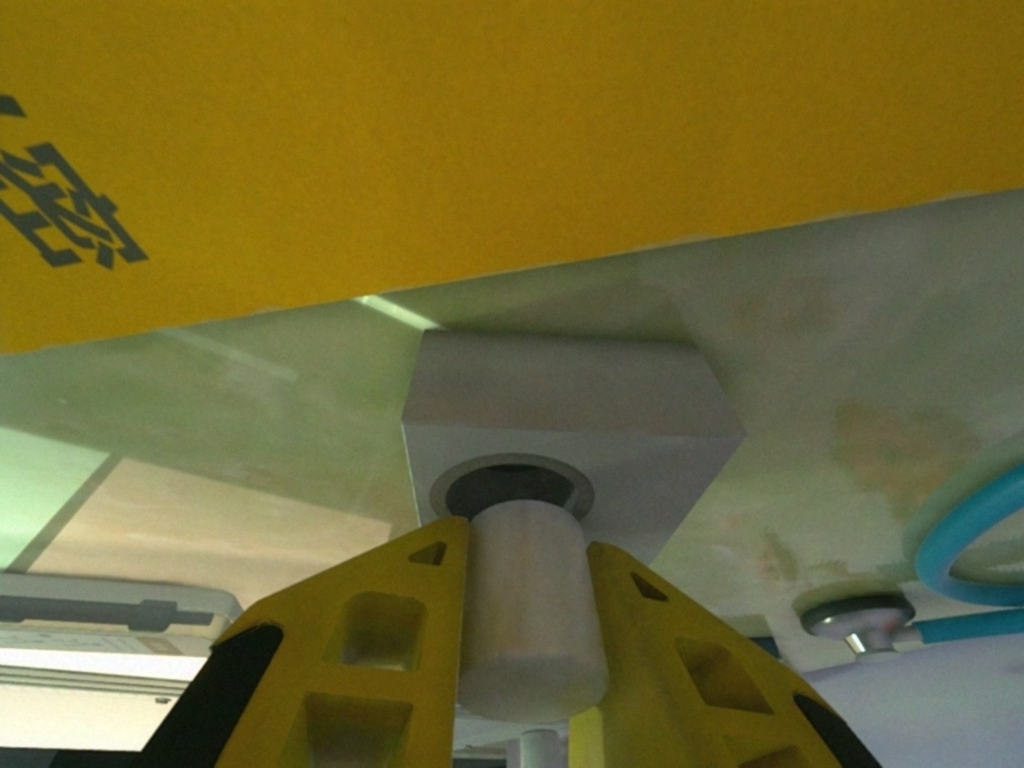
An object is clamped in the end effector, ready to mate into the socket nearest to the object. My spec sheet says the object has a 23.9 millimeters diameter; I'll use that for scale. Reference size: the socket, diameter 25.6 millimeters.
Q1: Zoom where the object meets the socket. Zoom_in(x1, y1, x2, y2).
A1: zoom_in(370, 370, 760, 760)
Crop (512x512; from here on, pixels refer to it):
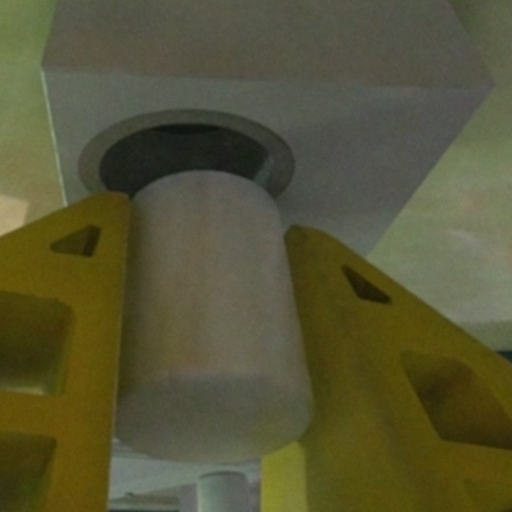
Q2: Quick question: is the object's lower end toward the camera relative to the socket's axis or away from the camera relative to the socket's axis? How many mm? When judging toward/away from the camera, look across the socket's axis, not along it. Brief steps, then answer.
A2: Leading end at [201, 224], socket at [186, 174]
Gap along the axis ≈ 3.1 mm
Pushed straight in, it lands at [200, 205]
Its miss has a component of 31.0 px away from the camera
Scale that way ≈ 3.28 px/mm
Offset = 31.0 / 3.28 = 9.5 mm
=> away, 9.5 mm
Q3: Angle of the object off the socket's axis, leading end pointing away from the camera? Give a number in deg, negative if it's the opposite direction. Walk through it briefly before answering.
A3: If it were straight, the object would be seen about 65° from end-on
It's seen about 54° from end-on
Its back end leans 65 - 54 = 11° toward the camera, so its leading end points away from the camera
=> 11
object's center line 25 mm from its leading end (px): [208, 415]
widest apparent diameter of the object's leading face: 155 px
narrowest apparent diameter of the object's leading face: 99 px
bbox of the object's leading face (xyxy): [123, 171, 279, 269]
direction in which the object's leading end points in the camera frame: [-0.01, -0.53, 0.85]
